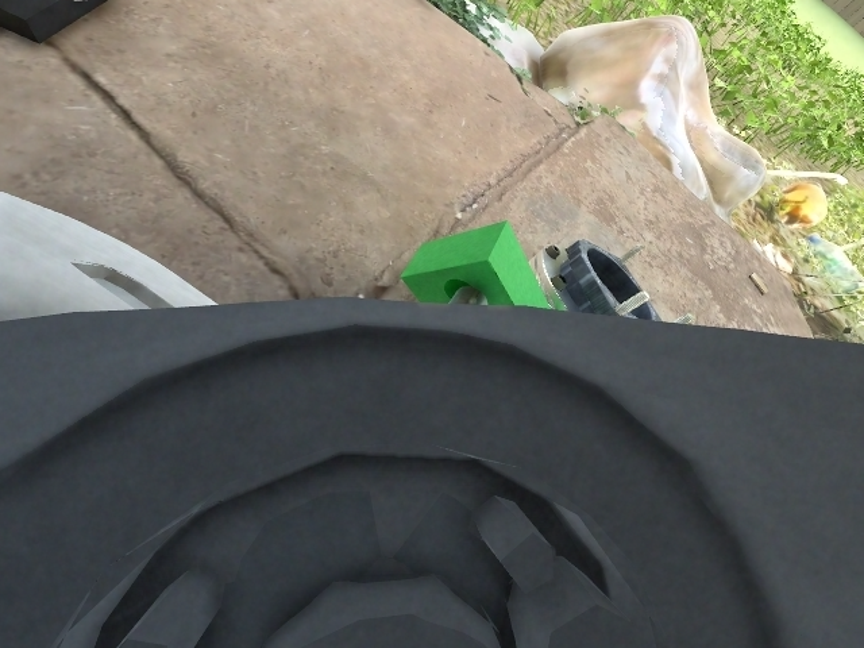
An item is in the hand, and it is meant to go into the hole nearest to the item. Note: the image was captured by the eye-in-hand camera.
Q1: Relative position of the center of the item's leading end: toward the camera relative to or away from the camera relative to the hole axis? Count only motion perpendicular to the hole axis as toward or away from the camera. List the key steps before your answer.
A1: Leading end at (471, 300), hole at (460, 292)
Gap along the axis ≈ 3.0 mm
Pushed straight in, it lands at (473, 296)
Its miss has a component of 2.1 px toward the camera
Scale that way ≈ 0.98 px/mm
Offset = 2.1 / 0.98 = 2.1 mm
=> toward
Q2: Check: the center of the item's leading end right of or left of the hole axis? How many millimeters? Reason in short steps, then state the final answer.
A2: Leading end at (471, 300), hole at (460, 292)
Gap along the axis ≈ 3.0 mm
Pushed straight in, it lands at (473, 296)
Its miss has a component of 13.4 px right
Scale that way ≈ 1.58 px/mm
Offset = 13.4 / 1.58 = 8.5 mm
=> 8.5 mm right
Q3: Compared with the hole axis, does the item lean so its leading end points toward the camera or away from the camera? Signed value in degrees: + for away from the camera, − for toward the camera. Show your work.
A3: If it were straight, the item would be seen about 53° from end-on
It's seen about 45° from end-on
Its tail end leans 53 - 45 = 8° toward the camera, so its leading end points away from the camera
=> 8
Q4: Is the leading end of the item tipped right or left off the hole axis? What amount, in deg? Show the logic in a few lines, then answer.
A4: Leading end at (471, 300)
10 mm back along its center line: (465, 310)
If it were straight, that would be at (465, 311)
The difference has a component of 1.0 px left
At about 1.65 px/mm, that's 1.0 / 1.65 = 0.6 mm
Its tail end leans asin(0.6 / 10) = 3° that way, so its leading end points right
=> 3 deg right
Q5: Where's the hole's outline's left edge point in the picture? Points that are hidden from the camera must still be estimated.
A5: (444, 284)
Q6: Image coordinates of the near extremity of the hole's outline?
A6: (465, 281)
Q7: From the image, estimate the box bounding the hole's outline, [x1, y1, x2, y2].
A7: [443, 279, 477, 305]
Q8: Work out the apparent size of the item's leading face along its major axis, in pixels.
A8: 35
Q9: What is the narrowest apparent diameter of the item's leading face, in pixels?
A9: 25
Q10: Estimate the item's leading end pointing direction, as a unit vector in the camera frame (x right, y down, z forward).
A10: [0.44, -0.65, 0.62]
